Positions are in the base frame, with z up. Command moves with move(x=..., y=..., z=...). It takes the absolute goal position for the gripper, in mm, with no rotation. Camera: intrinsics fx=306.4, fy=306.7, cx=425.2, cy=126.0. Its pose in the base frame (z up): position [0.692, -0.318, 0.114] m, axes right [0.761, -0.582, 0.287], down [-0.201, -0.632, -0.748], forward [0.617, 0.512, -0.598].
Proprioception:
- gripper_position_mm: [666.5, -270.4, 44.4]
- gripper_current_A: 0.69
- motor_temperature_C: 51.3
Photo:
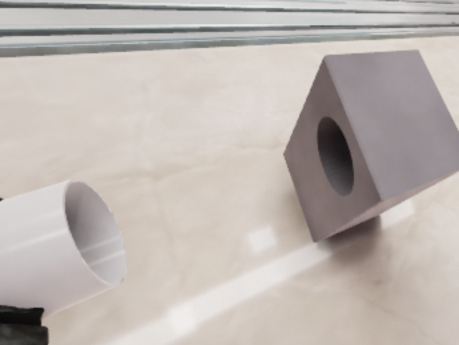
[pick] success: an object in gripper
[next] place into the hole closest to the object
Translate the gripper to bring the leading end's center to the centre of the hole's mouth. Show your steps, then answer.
Now at [666.5, -270.4, 44.4]
Move by [42.5, 0.8, 1.5]
x: 666.5 + 42.5 = 709.0
y: -270.4 + 0.8 = -269.6
z: 44.4 + 1.5 = 45.9
So: move(x=709.0, y=-269.6, z=45.9)
